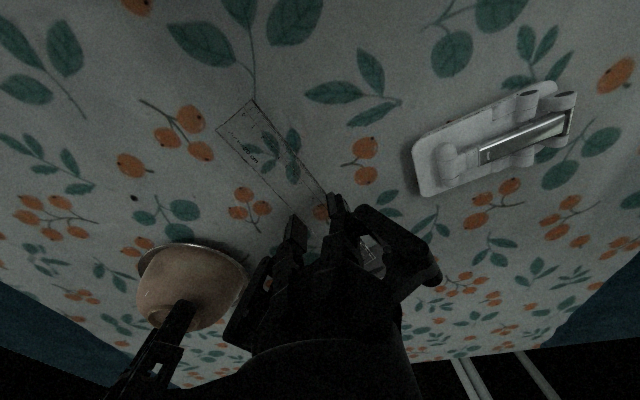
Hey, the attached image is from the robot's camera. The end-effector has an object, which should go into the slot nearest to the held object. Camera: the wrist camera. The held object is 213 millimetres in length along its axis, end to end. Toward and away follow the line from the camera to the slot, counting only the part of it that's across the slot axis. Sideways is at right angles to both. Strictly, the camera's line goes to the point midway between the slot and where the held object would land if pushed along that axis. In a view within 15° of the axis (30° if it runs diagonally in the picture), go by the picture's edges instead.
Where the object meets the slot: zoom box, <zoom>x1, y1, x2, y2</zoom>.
<zoom>300, 180, 430, 310</zoom>
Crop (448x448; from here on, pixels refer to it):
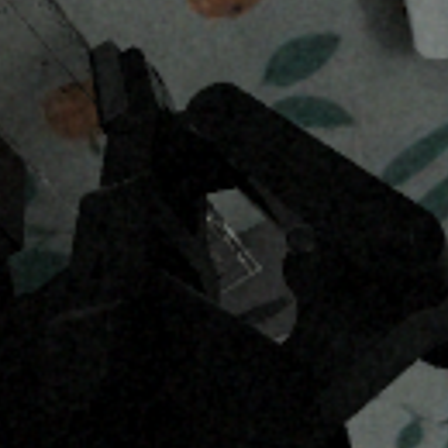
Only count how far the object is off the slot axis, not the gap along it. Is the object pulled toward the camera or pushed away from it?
pushed
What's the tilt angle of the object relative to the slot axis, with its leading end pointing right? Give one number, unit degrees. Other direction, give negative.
1
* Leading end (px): (219, 295)
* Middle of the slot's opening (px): (241, 322)
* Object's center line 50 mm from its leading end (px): (150, 216)
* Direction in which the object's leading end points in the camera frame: [0.56, 0.68, 0.47]
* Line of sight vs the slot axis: 38°
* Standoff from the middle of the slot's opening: 1.3 mm
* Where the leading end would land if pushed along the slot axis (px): (221, 297)
